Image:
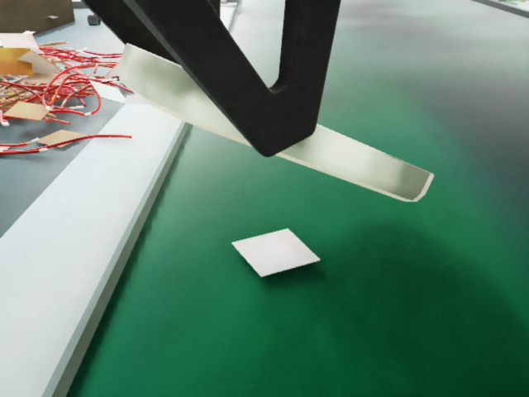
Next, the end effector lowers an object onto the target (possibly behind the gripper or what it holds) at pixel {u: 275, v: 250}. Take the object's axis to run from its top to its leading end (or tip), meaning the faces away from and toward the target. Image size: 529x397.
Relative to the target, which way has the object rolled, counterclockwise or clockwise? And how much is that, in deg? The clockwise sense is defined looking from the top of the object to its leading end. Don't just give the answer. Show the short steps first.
Across its leading end, its midline runs from [125, 90] to [382, 186]
Matched to the target, that would run from [125, 90] to [382, 186]
So it's rolled about 0°
Answer: 0°

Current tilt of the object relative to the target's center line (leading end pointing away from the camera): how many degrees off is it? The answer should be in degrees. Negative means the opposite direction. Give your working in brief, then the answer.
If it were straight, the object would be seen about 68° from end-on
It's seen about 86° from end-on
Its top leans 86 - 68 = 18° farther from the camera, so its leading end points closer to the camera
Answer: -18

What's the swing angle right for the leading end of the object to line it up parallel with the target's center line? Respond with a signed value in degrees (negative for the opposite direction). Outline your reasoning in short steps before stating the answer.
Leading end at [276, 146]
10 mm back along its center line: [289, 116]
If it were straight, that would be at [276, 115]
The difference has a component of 13.1 px right
At about 3.36 px/mm, that's 13.1 / 3.36 = 3.9 mm
Its top leans asin(3.9 / 10) = 23° that way, so its leading end points left
Answer: 23

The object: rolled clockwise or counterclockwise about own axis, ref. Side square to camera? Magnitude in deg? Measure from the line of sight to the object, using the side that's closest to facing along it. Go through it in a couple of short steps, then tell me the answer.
Across its leading end, its midline runs from [125, 90] to [382, 186]
Square to the camera, that would run from [131, 84] to [420, 207]
So it's rolled about 32° counterclockwise
Answer: Counterclockwise, 32°

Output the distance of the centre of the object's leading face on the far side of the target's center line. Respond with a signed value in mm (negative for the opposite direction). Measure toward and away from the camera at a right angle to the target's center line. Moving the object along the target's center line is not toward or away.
-1.4

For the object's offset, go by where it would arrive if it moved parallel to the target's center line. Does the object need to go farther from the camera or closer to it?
Farther from the camera, by 1.4 mm.
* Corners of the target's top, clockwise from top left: [231, 242], [287, 227], [320, 259], [260, 277]
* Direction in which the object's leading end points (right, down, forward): [-0.39, 0.91, 0.18]
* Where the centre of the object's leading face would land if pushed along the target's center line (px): [276, 253]
